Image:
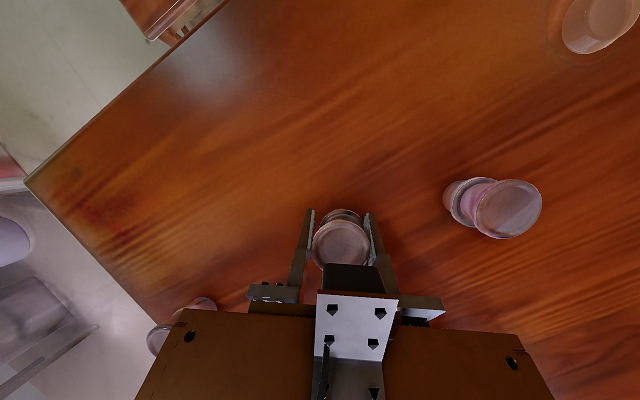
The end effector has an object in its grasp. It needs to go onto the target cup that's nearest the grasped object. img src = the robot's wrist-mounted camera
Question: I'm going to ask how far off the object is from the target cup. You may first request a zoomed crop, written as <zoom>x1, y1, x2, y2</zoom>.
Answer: <zoom>290, 160, 400, 270</zoom>
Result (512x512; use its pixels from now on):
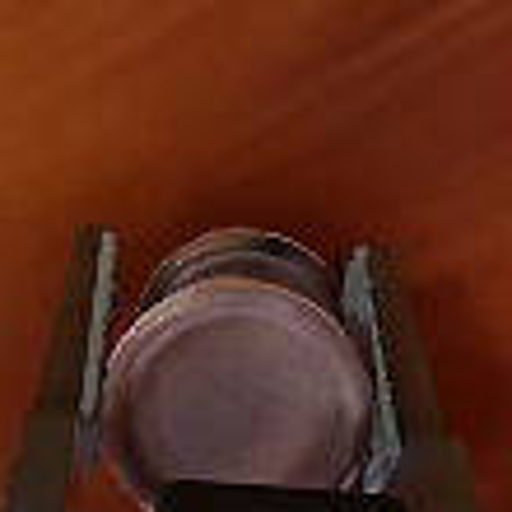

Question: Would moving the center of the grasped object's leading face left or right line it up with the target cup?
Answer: Right

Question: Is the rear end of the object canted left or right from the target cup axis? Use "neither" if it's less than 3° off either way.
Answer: neither
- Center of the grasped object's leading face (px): [226, 356]
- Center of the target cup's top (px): [243, 343]
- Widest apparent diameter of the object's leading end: 169 px
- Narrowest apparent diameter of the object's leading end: 159 px
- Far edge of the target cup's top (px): [256, 444]
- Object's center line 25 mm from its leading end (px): [236, 418]
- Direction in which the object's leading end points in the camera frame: [0.04, -0.18, 0.98]
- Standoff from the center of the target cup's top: 5.2 mm
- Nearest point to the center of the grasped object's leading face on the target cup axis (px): [245, 355]
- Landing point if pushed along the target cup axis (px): [225, 344]
